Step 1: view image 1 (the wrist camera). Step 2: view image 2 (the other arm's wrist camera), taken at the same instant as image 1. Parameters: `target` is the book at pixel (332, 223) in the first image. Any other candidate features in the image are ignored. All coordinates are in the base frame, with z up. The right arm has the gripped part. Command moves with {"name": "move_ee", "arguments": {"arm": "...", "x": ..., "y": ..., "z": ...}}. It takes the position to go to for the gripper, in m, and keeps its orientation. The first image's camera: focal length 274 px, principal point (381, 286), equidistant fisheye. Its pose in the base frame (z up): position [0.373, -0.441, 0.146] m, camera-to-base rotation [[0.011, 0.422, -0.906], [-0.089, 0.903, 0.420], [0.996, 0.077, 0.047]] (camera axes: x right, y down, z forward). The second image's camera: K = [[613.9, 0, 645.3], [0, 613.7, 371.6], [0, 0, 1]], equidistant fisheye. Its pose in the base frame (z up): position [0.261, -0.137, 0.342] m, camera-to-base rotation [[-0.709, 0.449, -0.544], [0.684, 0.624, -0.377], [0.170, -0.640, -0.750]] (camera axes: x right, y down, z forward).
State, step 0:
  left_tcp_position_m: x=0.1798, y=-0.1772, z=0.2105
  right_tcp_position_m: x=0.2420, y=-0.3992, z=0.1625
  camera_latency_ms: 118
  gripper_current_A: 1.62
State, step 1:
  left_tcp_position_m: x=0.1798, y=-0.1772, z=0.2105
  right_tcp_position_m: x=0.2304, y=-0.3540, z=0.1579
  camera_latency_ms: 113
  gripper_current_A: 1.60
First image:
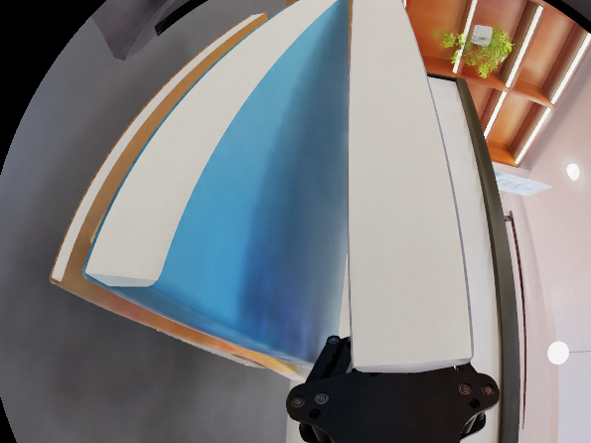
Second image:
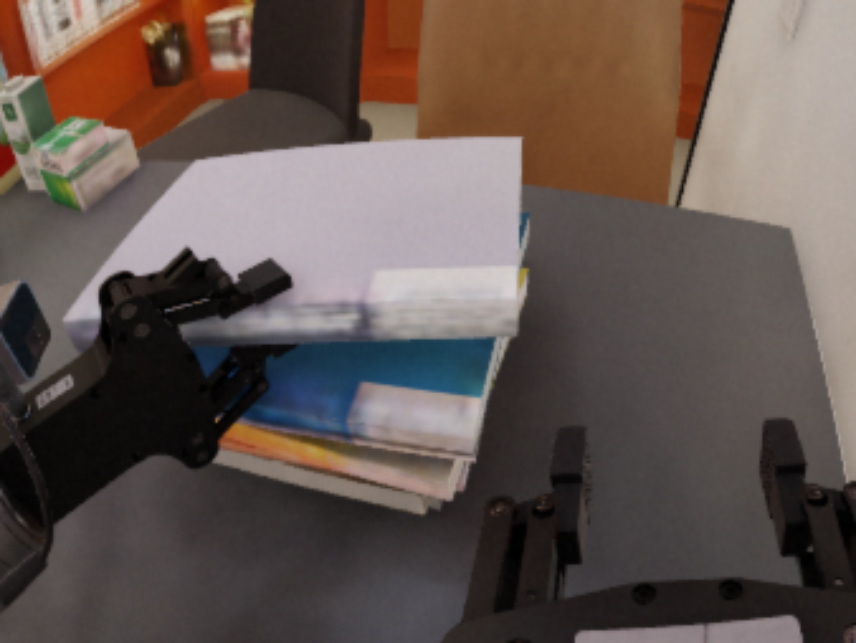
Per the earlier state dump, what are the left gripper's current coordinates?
x=0.1798, y=-0.1772, z=0.2105
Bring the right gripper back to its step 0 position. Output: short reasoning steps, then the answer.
Now at x=0.2304, y=-0.3540, z=0.1579
Move by x=0.0116, y=-0.0452, z=0.0046
x: 0.2304 + 0.0116 = 0.2420
y: -0.3540 - 0.0452 = -0.3992
z: 0.1579 + 0.0046 = 0.1625
Answer: {"name": "move_ee", "arguments": {"arm": "right", "x": 0.2420, "y": -0.3992, "z": 0.1625}}
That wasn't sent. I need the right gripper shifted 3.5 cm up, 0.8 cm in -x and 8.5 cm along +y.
{"name": "move_ee", "arguments": {"arm": "right", "x": 0.2224, "y": -0.2690, "z": 0.1929}}
